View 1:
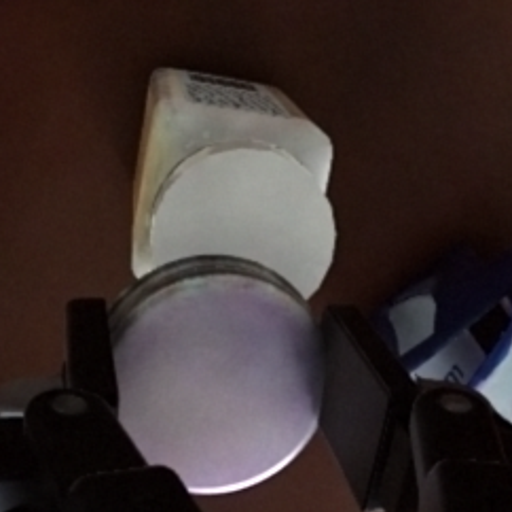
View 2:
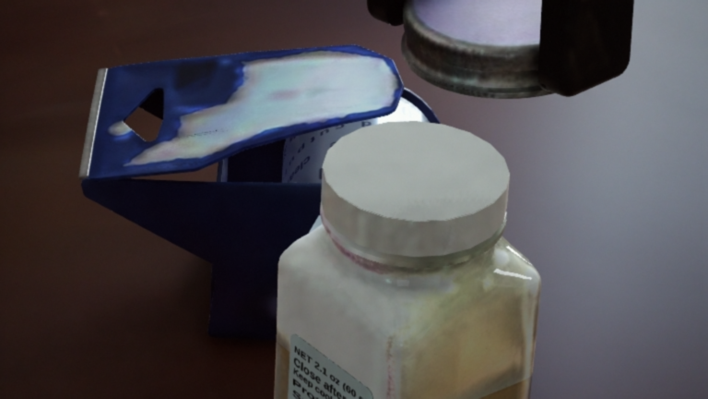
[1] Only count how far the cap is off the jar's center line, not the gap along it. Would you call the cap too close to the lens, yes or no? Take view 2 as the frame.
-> No

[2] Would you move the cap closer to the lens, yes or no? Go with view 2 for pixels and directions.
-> Yes

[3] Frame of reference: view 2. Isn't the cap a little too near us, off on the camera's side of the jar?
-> No

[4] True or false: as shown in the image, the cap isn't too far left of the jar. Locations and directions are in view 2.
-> True

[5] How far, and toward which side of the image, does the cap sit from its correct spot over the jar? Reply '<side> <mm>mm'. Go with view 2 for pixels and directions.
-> right 17mm

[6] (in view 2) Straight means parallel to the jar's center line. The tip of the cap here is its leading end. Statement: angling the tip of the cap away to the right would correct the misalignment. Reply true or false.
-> false

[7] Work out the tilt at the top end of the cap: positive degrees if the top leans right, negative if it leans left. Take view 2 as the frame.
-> -5°

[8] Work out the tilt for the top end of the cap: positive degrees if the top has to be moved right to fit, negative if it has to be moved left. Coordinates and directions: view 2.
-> +5°
